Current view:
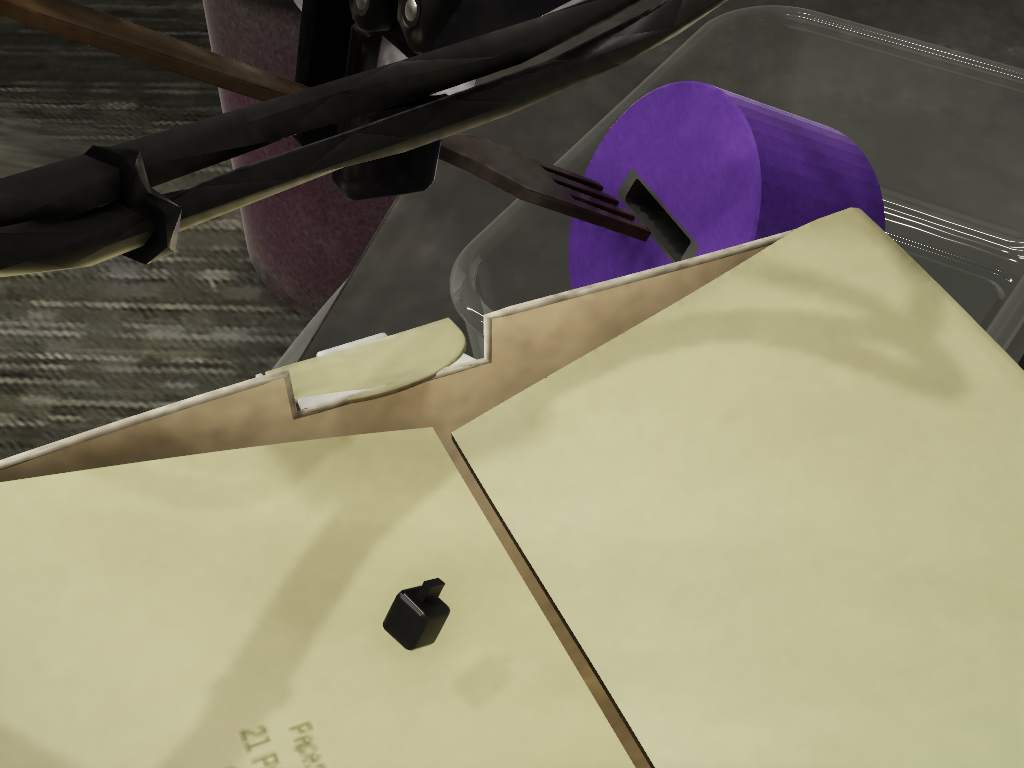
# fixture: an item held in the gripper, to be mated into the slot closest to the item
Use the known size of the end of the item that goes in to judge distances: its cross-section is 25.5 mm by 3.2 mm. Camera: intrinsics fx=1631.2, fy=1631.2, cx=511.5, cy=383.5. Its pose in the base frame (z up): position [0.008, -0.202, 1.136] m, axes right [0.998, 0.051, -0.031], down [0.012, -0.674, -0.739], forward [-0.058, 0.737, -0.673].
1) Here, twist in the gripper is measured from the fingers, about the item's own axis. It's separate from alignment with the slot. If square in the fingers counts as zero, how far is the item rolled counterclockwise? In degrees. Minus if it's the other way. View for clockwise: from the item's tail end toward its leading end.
-1
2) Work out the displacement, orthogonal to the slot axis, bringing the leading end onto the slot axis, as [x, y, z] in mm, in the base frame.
[5.0, -5.8, 3.0]
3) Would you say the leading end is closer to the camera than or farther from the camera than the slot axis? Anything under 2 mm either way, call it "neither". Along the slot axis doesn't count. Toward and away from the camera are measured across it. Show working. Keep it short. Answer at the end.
Leading end at (621, 211), slot at (656, 219)
Gap along the axis ≈ 4.6 mm
Pushed straight in, it lands at (635, 215)
Its miss has a component of 21.4 px farther from the camera
Scale that way ≈ 2.6 px/mm
Offset = 21.4 / 2.6 = 8.2 mm
Answer: Farther
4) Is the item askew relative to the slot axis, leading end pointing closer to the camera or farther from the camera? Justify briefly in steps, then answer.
Leading end at (621, 211)
50 mm back along its center line: (470, 158)
If it were straight, that would be at (454, 165)
The difference has a component of 12.1 px closer to the camera
At about 2.4 px/mm, that's 12.1 / 2.4 = 5.0 mm
Its tail end leans asin(5.0 / 50) = 6° that way, so its leading end points farther from the camera
Answer: Farther
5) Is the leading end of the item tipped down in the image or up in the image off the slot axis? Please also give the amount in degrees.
Down, 3 degrees
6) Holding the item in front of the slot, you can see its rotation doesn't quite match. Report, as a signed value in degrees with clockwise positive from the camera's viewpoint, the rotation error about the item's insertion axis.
-3 degrees
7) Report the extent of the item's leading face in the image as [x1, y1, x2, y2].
[592, 181, 652, 242]
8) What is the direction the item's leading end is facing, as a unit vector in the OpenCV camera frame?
[0.72, 0.17, 0.67]
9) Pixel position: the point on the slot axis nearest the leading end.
(642, 215)
